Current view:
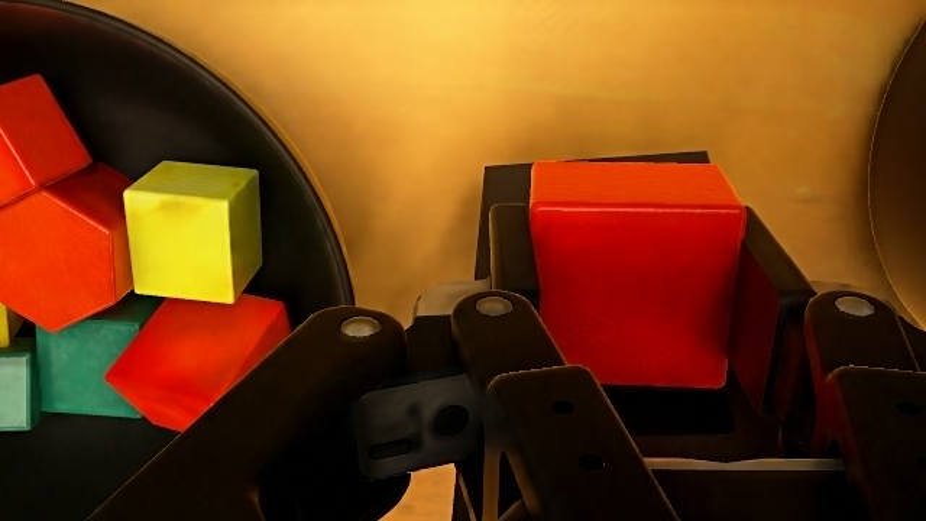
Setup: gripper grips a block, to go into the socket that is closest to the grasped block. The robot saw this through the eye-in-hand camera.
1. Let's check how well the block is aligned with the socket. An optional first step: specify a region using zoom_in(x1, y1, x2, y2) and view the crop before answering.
zoom_in(350, 30, 830, 510)
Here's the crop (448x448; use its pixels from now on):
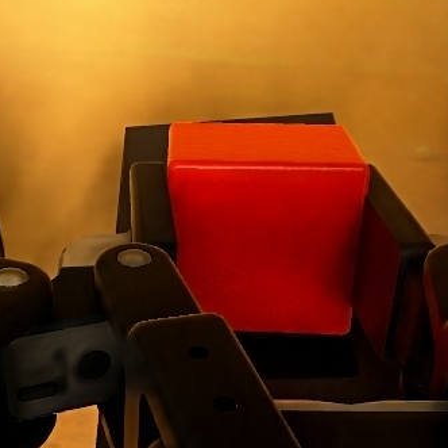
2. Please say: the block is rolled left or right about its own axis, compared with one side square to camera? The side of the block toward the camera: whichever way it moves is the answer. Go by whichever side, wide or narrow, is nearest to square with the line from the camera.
Right
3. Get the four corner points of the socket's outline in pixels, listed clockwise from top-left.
[154, 279], [337, 270], [360, 376], [151, 382]
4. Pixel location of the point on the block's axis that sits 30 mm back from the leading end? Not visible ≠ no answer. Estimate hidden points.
[260, 167]
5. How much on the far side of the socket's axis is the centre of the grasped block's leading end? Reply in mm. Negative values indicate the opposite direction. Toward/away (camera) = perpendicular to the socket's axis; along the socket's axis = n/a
-0.2
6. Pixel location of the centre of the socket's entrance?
[248, 323]
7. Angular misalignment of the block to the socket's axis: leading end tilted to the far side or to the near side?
Near side
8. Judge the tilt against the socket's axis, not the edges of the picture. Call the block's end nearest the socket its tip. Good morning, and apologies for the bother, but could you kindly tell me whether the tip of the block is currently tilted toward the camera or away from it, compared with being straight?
Toward
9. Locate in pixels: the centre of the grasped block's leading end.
[251, 302]
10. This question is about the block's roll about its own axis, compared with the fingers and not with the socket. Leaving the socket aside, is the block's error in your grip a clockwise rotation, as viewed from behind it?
Yes
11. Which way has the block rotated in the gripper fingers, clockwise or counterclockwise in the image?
Clockwise
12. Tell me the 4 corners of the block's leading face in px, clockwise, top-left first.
[166, 271], [328, 276], [350, 337], [163, 330]
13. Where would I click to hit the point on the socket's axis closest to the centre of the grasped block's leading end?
[248, 301]
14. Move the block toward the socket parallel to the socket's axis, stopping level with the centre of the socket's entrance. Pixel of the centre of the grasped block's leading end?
[251, 324]
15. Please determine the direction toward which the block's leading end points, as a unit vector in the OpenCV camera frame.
[0.01, 0.92, 0.40]
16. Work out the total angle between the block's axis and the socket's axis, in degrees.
17 degrees
